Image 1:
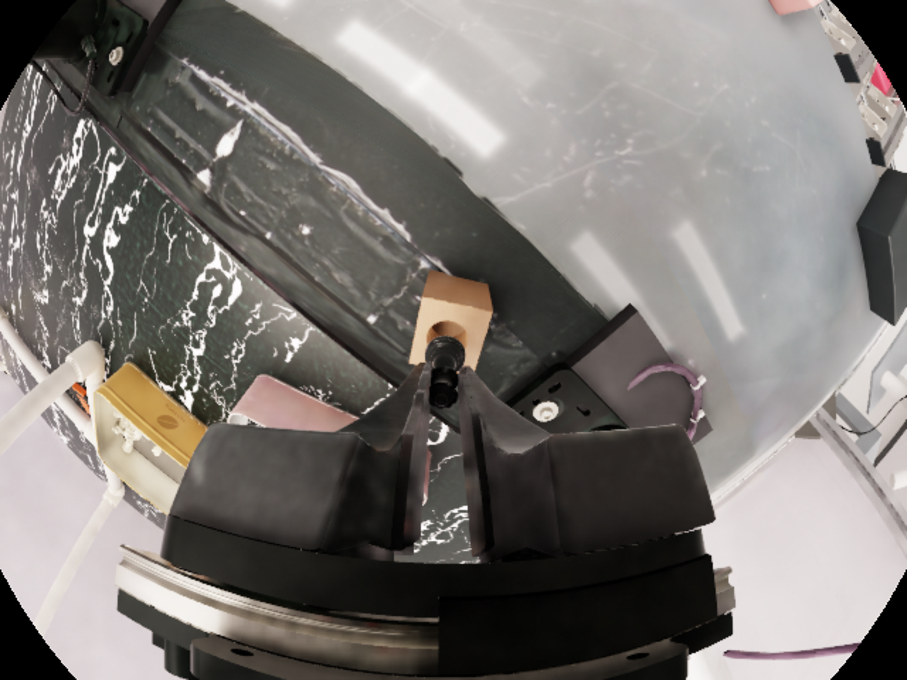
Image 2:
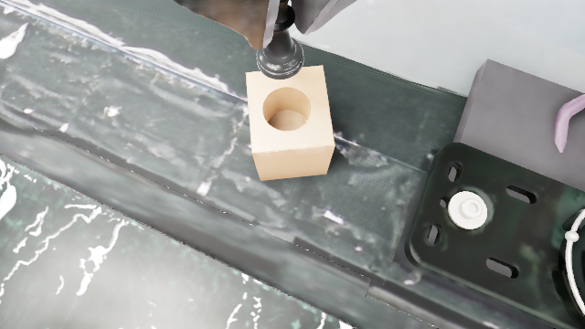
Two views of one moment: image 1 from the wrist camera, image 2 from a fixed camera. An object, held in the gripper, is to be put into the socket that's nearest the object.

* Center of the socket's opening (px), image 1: [446, 339]
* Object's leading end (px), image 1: [445, 353]
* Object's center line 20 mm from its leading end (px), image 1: [443, 374]
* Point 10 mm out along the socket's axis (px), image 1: [446, 348]
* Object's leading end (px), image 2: [280, 61]
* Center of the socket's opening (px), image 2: [286, 108]
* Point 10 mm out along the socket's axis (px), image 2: [286, 98]
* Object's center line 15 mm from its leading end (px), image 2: [278, 35]
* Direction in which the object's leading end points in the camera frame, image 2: [0.02, 0.37, 0.93]
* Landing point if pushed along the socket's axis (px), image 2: [282, 94]
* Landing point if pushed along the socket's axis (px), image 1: [447, 326]

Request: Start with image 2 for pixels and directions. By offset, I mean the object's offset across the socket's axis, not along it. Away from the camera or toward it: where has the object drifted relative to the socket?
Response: Away from it

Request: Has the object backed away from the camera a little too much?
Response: Yes

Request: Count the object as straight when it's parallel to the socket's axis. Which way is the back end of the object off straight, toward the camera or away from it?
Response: Away from the camera, by 4°.

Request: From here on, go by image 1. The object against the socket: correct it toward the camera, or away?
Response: away
